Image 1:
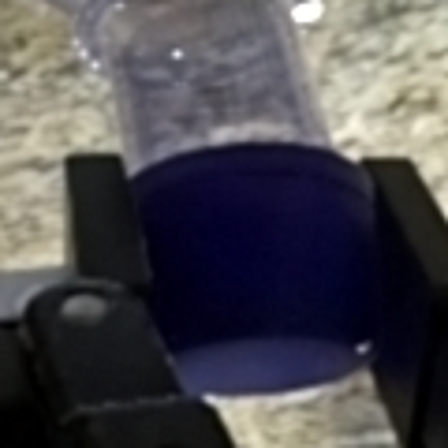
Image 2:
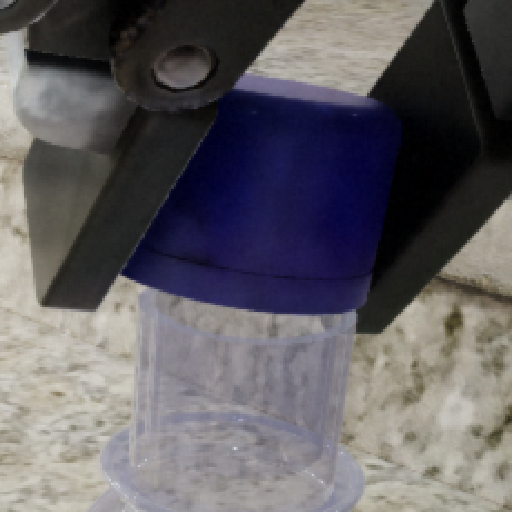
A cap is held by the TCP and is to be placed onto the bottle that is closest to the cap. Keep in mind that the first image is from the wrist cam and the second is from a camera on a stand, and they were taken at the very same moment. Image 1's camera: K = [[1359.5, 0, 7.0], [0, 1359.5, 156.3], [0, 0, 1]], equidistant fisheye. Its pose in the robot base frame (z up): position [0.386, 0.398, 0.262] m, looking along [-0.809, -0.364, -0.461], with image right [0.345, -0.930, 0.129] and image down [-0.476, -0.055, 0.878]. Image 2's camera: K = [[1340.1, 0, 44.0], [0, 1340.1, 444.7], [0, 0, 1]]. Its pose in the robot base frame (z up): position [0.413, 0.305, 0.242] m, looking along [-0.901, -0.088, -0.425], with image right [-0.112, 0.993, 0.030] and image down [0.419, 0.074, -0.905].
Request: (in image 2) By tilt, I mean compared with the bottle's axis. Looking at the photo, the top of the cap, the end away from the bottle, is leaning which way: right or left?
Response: right
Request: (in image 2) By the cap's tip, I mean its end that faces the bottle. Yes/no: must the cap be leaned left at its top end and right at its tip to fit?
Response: yes
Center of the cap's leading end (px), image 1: (242, 195)
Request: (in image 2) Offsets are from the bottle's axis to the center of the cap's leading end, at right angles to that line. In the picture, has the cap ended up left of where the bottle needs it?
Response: Yes
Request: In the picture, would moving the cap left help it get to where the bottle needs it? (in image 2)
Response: No
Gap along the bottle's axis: 2.8 mm
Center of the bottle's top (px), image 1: (231, 167)
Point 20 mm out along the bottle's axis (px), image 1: (265, 321)
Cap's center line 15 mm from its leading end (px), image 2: (256, 148)
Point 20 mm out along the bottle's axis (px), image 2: (263, 133)
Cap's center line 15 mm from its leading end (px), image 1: (251, 312)
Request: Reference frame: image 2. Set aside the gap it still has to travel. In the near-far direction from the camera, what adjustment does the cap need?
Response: Move it nearer the camera.
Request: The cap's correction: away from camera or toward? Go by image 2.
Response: Toward the camera.
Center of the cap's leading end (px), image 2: (231, 277)
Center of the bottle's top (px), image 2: (246, 305)
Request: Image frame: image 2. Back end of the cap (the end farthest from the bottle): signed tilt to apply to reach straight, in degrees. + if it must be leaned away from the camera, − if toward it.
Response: -5.3°
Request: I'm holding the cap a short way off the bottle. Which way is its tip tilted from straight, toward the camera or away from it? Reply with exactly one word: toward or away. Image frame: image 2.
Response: toward
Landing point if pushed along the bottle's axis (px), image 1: (238, 175)
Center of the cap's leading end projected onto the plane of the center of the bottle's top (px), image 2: (229, 299)
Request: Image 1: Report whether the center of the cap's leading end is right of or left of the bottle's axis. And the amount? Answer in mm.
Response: Right, 0.6 mm
